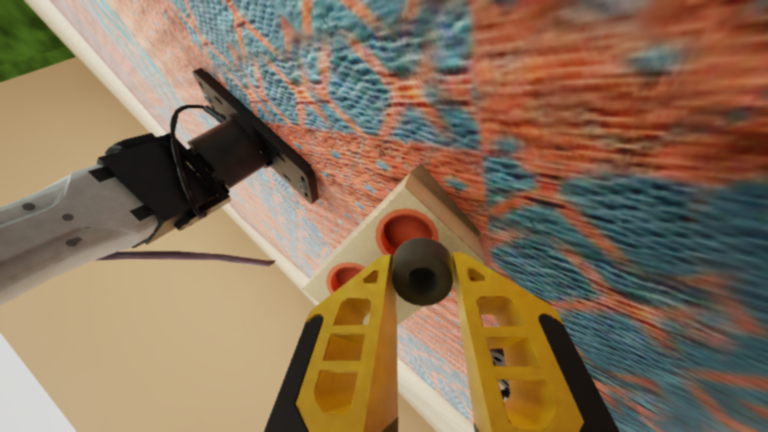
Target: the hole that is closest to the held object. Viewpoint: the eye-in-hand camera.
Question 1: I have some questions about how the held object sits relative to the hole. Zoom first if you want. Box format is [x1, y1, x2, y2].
[370, 170, 530, 330]
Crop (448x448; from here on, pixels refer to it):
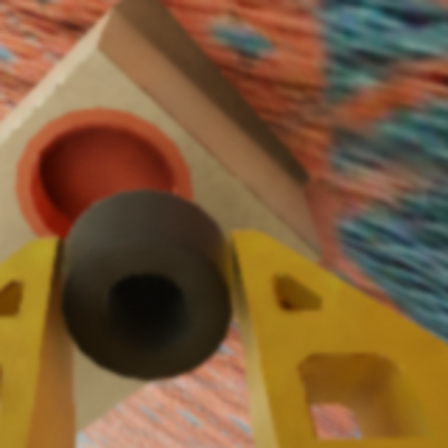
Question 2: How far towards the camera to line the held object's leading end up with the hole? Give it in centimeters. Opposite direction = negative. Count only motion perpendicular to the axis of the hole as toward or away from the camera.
-0.17
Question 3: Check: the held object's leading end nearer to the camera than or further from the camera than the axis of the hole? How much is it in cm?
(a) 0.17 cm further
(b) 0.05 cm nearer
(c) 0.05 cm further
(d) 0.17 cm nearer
d
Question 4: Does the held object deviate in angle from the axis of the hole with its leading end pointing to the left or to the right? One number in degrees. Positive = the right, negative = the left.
-3
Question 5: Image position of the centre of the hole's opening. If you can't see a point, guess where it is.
(101, 191)
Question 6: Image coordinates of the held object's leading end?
(145, 262)
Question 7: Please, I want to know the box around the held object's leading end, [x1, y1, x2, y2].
[63, 186, 230, 332]
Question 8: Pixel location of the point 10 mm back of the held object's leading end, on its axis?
(145, 298)
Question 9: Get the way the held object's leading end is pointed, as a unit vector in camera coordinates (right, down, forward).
[0.13, -0.34, 0.93]
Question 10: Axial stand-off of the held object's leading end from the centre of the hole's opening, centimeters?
2.39 cm
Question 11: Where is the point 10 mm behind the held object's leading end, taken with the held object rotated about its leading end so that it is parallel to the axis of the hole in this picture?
(141, 300)
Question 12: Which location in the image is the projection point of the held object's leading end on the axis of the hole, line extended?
(85, 259)
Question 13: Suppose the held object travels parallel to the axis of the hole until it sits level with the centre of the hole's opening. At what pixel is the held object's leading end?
(152, 192)
